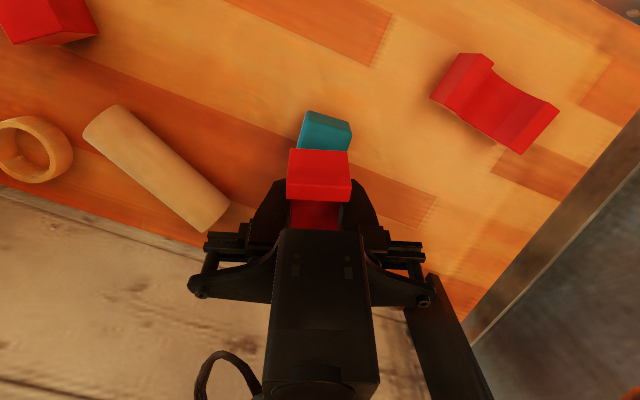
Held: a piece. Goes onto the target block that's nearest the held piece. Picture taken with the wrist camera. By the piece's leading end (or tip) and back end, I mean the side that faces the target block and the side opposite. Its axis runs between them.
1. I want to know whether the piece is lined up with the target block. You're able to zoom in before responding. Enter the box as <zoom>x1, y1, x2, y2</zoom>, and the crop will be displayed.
<zoom>200, 90, 390, 280</zoom>
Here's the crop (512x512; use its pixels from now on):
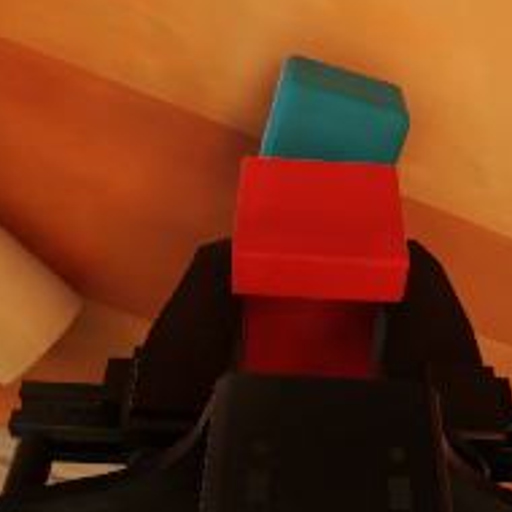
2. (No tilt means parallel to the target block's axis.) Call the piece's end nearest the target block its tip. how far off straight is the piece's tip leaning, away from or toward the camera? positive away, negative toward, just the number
-17°
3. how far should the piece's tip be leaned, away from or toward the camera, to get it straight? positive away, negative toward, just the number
+17°
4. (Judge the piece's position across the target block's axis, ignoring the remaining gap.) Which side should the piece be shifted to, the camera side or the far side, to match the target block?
The camera side, 6.0 mm.
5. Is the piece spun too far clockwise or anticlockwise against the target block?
anticlockwise
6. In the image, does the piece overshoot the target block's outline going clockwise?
No.
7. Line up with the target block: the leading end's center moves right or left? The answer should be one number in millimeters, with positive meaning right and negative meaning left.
-0.4
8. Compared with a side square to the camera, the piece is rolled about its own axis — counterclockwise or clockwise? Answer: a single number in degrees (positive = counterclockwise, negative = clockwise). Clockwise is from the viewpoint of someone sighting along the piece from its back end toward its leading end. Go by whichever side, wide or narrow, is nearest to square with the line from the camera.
-3
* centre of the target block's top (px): (309, 226)
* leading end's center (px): (310, 277)
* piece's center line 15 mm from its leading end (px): (309, 327)
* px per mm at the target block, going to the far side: 4.1
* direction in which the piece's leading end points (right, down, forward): [-0.01, -0.68, 0.73]
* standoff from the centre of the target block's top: 14.3 mm
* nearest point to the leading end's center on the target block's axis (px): (308, 251)
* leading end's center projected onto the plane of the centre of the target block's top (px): (310, 251)
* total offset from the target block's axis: 6.0 mm
